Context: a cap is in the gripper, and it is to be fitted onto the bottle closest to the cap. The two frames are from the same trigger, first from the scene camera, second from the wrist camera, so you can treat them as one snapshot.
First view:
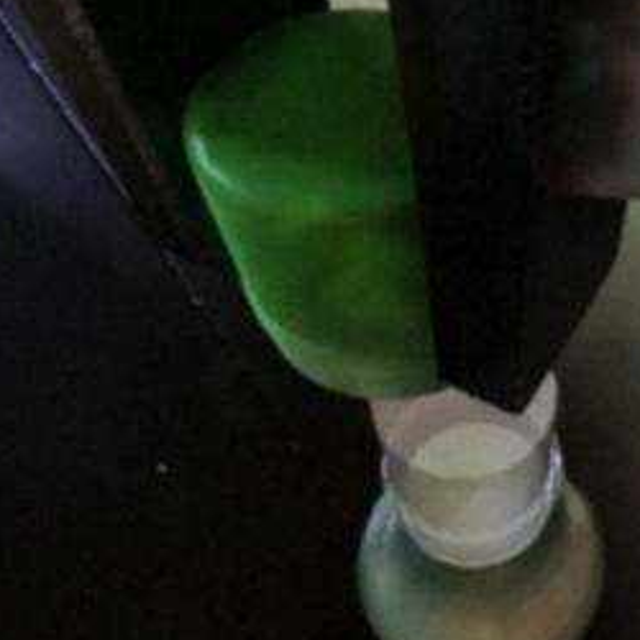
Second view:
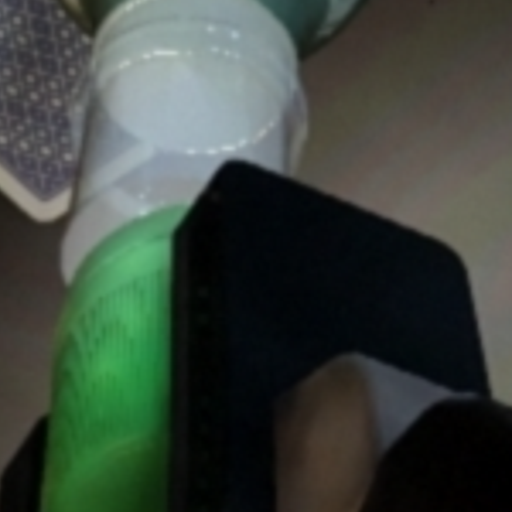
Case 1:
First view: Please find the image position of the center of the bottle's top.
(465,392)
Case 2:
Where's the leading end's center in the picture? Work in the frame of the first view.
(399,293)
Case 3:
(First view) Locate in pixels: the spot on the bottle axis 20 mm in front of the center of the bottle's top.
(454,286)
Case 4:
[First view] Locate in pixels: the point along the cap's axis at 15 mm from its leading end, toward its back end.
(376,178)
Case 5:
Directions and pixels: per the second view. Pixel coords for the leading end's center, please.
(215,316)
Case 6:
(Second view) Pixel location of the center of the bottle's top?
(173,266)
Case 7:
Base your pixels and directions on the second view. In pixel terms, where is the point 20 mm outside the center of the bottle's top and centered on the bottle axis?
(155,434)
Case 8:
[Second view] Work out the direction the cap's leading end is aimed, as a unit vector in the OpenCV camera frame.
[-0.05, -0.52, 0.85]
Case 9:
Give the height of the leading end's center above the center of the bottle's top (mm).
12.6
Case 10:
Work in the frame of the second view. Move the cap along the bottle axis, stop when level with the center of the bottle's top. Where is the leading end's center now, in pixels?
(222,217)
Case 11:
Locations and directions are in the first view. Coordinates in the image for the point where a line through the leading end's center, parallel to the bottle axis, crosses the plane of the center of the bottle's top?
(414,358)
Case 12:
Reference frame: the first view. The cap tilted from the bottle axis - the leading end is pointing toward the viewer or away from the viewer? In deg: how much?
3.2 degrees toward
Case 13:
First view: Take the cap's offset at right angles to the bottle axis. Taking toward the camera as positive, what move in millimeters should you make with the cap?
5.5 mm
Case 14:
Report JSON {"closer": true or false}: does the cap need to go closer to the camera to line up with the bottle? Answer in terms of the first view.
{"closer": true}
